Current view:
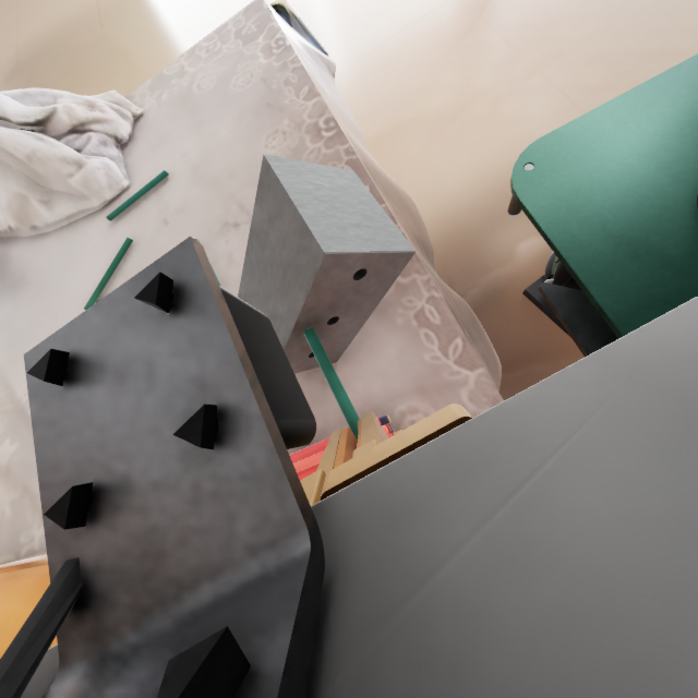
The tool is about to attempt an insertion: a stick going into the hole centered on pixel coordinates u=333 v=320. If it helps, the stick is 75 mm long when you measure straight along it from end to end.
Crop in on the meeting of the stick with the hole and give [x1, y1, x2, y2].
[240, 300, 350, 410]
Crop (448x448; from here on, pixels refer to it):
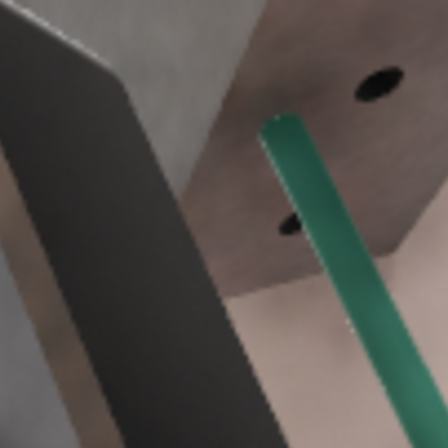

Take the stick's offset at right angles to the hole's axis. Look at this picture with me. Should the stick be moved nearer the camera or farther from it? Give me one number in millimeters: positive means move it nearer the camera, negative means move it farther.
-7.8 mm

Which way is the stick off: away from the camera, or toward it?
toward
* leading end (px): (278, 124)
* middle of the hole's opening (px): (379, 84)
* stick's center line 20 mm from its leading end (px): (357, 282)
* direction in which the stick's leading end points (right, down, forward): [-0.45, -0.83, 0.33]
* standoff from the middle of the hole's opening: 2.4 mm
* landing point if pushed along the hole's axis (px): (269, 106)
